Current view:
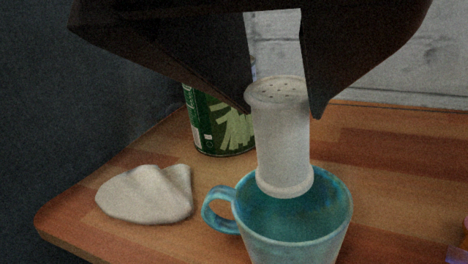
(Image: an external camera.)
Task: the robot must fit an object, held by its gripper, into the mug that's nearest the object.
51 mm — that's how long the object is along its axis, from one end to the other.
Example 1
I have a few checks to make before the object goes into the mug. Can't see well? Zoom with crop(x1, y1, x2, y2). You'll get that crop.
crop(170, 4, 430, 264)
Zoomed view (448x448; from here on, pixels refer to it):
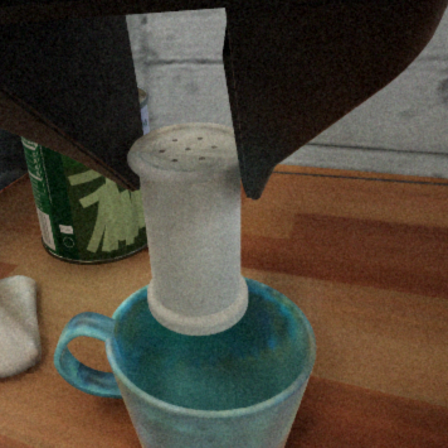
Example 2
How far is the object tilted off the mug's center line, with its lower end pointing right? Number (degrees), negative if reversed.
1
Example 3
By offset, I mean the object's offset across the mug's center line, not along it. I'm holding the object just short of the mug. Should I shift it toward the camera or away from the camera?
I should shift it toward the camera.
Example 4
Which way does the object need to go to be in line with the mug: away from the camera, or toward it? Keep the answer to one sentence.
It needs to go toward the camera.
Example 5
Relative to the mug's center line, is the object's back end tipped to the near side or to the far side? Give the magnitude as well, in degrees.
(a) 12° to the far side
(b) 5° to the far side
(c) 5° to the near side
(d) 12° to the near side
c
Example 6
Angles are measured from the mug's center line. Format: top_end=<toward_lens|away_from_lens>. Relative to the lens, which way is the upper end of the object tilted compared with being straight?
top_end=toward_lens
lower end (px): (197, 300)
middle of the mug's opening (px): (206, 330)
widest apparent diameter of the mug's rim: 198 px
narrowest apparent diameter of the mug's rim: 135 px
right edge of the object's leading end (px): (247, 299)
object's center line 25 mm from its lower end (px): (193, 233)
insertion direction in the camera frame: [0.12, 0.87, 0.48]
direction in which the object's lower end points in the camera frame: [0.14, 0.82, 0.55]
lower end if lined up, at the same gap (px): (205, 320)
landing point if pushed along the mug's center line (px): (197, 310)
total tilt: 5°
